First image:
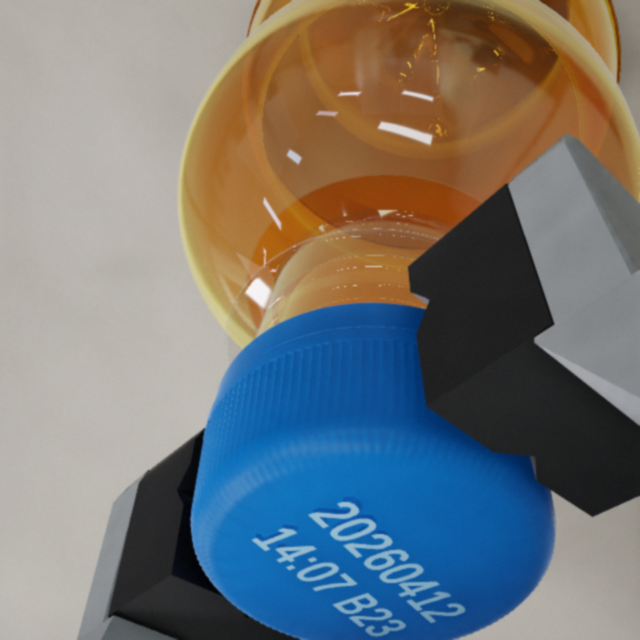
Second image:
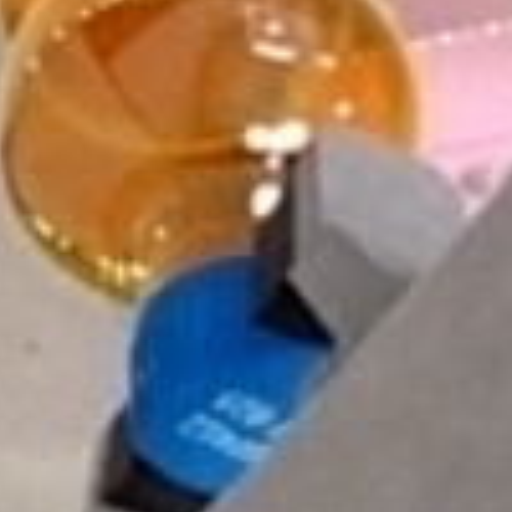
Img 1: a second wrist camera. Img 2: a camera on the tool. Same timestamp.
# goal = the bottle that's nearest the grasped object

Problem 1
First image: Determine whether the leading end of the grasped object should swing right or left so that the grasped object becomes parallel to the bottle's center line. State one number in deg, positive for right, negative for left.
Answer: 6
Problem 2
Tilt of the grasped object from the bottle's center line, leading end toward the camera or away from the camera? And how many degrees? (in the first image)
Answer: 1° toward
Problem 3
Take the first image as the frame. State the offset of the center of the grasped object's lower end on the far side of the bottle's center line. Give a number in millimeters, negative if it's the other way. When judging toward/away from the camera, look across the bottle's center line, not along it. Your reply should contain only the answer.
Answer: -0.3
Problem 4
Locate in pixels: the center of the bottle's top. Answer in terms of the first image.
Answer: [378, 393]
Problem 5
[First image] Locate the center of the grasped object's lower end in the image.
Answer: [370, 423]
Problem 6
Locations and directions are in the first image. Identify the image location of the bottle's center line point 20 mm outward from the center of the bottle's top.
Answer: [350, 579]
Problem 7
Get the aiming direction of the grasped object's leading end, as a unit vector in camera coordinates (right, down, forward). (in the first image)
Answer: [0.06, -0.62, 0.78]
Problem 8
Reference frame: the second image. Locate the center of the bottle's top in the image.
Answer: [245, 306]
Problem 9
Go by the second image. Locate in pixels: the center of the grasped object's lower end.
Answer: [254, 334]
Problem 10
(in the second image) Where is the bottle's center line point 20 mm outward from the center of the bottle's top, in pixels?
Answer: [274, 443]
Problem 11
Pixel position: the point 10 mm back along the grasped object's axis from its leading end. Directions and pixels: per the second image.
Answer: [258, 404]
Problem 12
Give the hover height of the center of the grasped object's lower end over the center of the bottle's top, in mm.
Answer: 4.4
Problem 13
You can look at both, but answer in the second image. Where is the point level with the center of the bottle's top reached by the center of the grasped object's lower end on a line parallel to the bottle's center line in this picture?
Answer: [248, 307]
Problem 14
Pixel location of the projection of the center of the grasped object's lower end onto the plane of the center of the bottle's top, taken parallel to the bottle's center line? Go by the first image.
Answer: [375, 391]
